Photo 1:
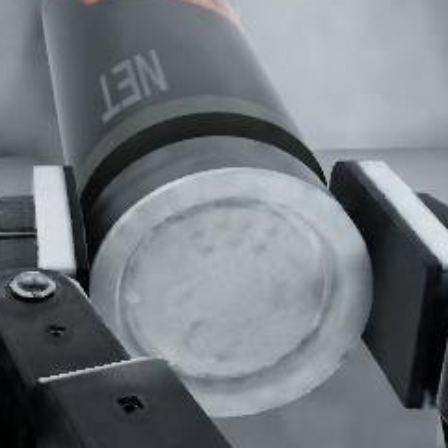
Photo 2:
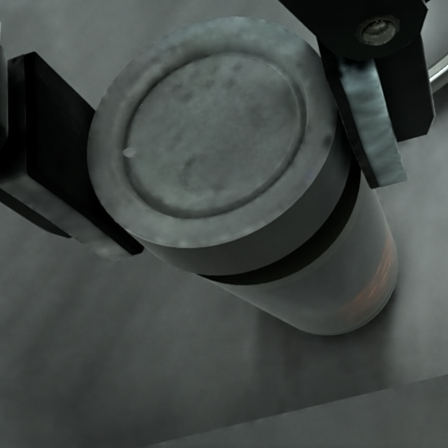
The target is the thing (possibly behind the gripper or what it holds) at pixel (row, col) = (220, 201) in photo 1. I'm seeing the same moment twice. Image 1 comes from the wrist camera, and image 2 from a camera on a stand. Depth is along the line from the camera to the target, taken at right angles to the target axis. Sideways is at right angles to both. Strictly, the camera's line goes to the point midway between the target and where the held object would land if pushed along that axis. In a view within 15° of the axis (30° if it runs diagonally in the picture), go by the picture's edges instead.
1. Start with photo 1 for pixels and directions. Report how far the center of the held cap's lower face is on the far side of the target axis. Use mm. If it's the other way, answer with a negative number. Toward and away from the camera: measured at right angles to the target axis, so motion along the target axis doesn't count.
0.3
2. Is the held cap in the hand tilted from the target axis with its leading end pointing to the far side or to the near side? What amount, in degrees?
far side, 9 degrees
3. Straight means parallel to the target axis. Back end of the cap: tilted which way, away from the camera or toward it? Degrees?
Toward the camera, 9°
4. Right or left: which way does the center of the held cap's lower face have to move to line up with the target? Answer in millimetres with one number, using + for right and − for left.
0.6
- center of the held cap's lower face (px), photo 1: (209, 257)
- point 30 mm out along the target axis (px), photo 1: (243, 348)
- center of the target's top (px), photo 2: (249, 173)
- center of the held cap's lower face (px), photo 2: (232, 160)
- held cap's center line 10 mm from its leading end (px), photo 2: (211, 131)
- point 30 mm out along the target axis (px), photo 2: (191, 111)
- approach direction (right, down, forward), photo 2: [0.23, 0.30, 0.93]
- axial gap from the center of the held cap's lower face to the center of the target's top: 9.2 mm
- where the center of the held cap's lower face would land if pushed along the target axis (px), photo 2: (247, 176)
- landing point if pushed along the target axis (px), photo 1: (198, 222)
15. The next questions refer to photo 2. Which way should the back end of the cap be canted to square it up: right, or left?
It should be canted right.
